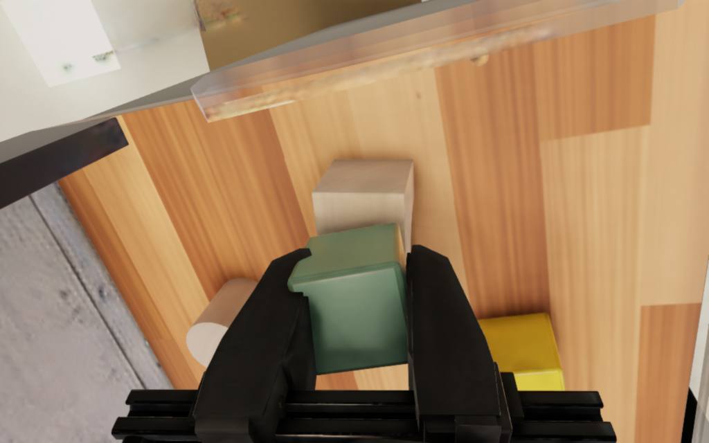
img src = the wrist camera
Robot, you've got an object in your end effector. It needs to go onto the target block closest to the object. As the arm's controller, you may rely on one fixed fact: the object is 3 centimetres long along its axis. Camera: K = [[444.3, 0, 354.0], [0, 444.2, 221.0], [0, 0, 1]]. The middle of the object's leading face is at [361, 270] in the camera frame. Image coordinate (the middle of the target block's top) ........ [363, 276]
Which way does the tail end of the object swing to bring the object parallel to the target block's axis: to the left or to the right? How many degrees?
Left, 5°
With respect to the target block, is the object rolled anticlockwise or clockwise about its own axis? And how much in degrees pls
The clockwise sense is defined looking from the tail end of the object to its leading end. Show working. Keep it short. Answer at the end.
Across its leading end, its midline runs from [317, 277] to [406, 263]
Matched to the target block, that would run from [316, 271] to [407, 269]
So it's rolled about 9° anticlockwise
=> Anticlockwise, 9°
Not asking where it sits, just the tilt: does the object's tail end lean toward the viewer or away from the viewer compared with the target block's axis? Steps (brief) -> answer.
Leading end at [361, 270]
20 mm back along its center line: [356, 302]
If it were straight, that would be at [347, 312]
The difference has a component of 11.1 px toward the viewer
At about 2.85 px/mm, that's 11.1 / 2.85 = 3.9 mm
Its tail end leans asin(3.9 / 20) = 11° that way, so its leading end points away from the viewer
=> Toward
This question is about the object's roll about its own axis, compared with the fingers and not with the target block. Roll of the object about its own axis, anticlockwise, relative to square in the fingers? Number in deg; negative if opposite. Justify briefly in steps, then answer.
Across its leading end, its midline runs from [317, 277] to [406, 263]
Square in the fingers, that would run from [316, 271] to [407, 269]
So it's rolled about 9° anticlockwise
=> +9
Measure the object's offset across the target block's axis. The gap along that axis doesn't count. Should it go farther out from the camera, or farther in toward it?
Farther out from the camera, 8.3 mm.
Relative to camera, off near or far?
Near
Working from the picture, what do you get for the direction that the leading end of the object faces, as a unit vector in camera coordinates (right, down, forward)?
[0.08, -0.33, 0.94]
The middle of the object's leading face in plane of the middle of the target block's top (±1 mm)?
No
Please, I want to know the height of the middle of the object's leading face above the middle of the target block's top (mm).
8.4 mm
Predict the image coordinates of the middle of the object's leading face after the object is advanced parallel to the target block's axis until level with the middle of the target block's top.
[366, 255]
